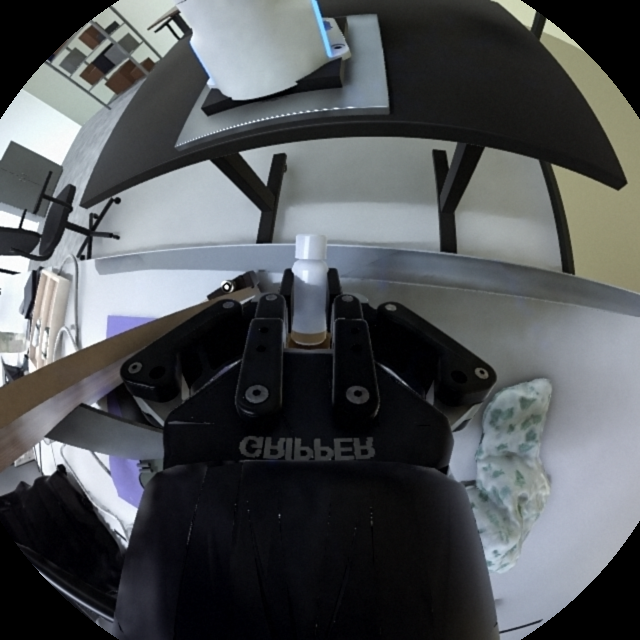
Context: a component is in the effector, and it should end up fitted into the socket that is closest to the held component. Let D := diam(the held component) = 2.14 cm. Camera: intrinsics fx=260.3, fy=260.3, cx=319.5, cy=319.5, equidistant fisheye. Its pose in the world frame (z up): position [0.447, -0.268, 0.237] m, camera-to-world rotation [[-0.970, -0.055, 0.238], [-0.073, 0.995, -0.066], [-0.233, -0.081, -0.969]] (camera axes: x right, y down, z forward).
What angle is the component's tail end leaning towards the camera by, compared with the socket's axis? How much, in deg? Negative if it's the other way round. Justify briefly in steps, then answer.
If it were straight, the component would be seen about 57° from end-on
It's seen about 69° from end-on
Its tail end leans 69 - 57 = 12° further from the camera, so its leading end points nearer to the camera
Final answer: -12
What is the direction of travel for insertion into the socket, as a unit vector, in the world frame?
[0.00, 0.83, -0.55]
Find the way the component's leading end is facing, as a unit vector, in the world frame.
[0.05, 0.94, -0.35]
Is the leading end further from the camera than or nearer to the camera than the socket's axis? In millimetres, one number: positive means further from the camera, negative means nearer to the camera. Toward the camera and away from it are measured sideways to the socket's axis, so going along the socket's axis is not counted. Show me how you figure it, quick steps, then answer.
Leading end at [308, 339], socket at [309, 343]
Gap along the axis ≈ 2.3 mm
Pushed straight in, it lands at [308, 342]
Its miss has a component of 0.6 px further from the camera
Scale that way ≈ 0.89 px/mm
Offset = 0.6 / 0.89 = 0.7 mm
Final answer: 0.7
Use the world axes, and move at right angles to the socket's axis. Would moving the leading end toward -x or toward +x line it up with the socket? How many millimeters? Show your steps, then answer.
Move to the right ≈ 0.3 mm, along [-0.94, -0.18, -0.27]
Move further from the camera ≈ -0.7 mm, along [0.33, -0.52, -0.79]
x: 0.3 × -0.94 + -0.7 × 0.33 = -0.5 mm
Final answer: 0.5 mm -x
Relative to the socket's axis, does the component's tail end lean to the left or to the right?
Right
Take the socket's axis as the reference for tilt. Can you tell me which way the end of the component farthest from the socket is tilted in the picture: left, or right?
Right
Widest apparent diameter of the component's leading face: 33 px
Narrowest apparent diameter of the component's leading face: 12 px
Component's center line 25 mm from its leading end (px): [309, 299]
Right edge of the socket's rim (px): [330, 340]
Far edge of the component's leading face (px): [307, 333]
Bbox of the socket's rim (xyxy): [287, 331, 330, 356]
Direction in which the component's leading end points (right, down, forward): [-0.04, 0.96, 0.29]
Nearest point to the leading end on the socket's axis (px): [308, 340]
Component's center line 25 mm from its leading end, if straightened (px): [304, 302]
